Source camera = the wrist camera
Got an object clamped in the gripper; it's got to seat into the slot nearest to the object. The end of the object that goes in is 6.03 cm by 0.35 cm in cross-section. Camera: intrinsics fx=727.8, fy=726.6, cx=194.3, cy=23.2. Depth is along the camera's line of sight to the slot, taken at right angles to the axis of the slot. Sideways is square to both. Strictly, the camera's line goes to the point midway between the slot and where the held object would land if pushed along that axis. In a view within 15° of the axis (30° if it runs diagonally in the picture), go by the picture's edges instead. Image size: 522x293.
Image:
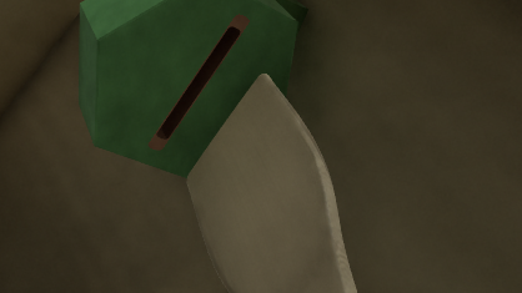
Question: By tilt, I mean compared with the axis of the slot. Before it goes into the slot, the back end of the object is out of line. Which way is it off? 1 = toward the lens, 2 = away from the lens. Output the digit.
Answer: 1
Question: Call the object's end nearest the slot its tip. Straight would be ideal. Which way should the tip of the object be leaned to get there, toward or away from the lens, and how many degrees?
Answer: Toward the lens, 7°
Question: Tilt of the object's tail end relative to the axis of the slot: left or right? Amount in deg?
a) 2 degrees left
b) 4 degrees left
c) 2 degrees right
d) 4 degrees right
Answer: b
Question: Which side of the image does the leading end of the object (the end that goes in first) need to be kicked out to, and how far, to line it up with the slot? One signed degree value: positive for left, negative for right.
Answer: 4°
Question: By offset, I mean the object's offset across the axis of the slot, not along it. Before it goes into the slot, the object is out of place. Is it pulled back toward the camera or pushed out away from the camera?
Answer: Pushed out
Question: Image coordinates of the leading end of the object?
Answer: (224, 125)
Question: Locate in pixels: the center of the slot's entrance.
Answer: (197, 84)
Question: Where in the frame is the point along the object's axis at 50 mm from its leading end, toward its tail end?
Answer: (259, 195)
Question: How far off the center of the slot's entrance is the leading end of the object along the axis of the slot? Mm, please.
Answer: 30.4 mm
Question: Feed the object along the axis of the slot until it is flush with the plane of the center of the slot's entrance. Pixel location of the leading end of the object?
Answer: (200, 89)
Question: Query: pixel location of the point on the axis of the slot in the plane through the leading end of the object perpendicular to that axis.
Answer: (221, 120)
